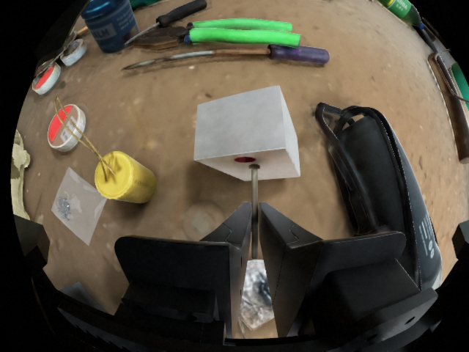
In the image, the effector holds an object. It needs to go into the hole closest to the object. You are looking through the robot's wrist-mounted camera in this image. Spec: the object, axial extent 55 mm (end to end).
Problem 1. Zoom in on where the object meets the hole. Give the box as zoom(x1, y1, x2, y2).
zoom(210, 140, 310, 240)
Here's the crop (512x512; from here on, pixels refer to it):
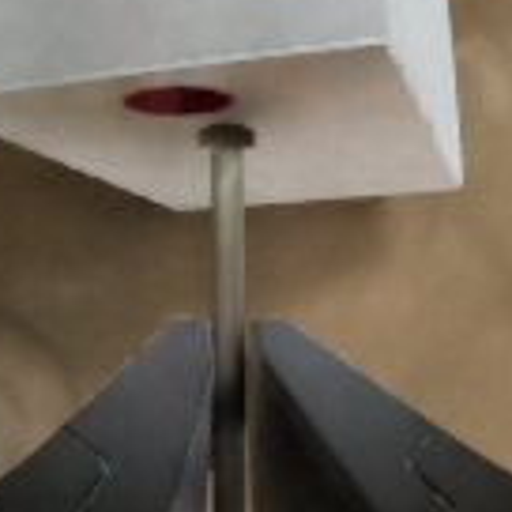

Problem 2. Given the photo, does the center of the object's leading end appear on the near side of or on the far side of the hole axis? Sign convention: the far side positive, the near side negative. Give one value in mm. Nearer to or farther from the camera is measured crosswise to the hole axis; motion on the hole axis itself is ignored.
+4.5

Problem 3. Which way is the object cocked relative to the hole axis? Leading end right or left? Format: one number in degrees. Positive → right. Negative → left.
0

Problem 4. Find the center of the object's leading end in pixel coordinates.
(226, 126)

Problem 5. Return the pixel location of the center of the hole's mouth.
(179, 101)

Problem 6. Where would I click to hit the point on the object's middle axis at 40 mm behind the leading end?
(229, 478)

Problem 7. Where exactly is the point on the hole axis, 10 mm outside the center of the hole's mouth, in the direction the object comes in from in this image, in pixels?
(180, 189)

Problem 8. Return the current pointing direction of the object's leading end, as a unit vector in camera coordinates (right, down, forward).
[0.00, -0.98, 0.18]

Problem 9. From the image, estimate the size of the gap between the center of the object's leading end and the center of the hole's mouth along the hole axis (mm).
1.8 mm

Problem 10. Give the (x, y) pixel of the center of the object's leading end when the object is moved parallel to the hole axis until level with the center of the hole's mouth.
(225, 110)
